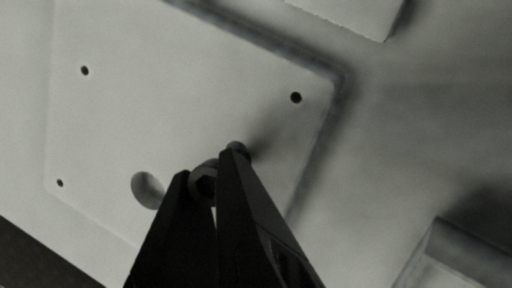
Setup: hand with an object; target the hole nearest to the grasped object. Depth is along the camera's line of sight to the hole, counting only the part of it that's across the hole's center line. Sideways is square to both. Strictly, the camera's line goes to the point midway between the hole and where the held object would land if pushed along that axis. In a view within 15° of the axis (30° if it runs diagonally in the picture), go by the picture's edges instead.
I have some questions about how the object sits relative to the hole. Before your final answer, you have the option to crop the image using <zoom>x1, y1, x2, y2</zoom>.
<zoom>160, 100, 280, 220</zoom>
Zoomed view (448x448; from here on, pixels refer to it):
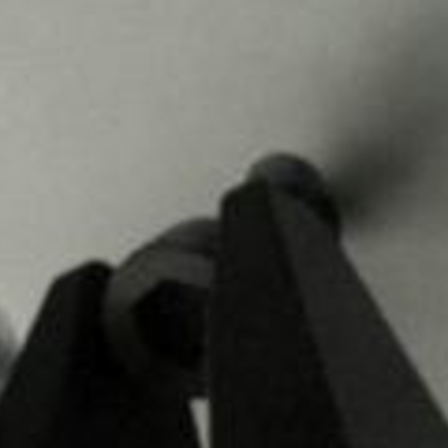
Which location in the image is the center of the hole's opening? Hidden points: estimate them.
(288, 198)
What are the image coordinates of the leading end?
(299, 225)
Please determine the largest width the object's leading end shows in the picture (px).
91 px
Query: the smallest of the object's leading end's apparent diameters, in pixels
81 px
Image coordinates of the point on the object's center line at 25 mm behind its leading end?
(191, 311)
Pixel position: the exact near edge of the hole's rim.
(317, 173)
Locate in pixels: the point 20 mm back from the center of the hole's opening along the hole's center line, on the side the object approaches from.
(174, 291)
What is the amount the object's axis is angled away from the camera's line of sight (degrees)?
26°
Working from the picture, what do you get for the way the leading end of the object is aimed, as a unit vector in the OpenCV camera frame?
[0.31, -0.24, 0.92]
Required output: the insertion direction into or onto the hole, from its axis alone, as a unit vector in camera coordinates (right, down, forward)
[0.45, -0.38, 0.81]
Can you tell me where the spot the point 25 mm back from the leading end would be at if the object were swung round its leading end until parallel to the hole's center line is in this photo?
(151, 351)
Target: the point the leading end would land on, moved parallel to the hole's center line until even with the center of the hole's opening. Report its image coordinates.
(316, 211)
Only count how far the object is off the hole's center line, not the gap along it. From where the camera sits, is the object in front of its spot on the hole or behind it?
in front
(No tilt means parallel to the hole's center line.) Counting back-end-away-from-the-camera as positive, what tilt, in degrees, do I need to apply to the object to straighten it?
13 degrees
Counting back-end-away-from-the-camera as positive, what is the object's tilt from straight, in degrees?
-13 degrees
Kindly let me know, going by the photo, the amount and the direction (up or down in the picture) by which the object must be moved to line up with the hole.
Up, 3 mm
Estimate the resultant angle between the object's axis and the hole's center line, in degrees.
13°
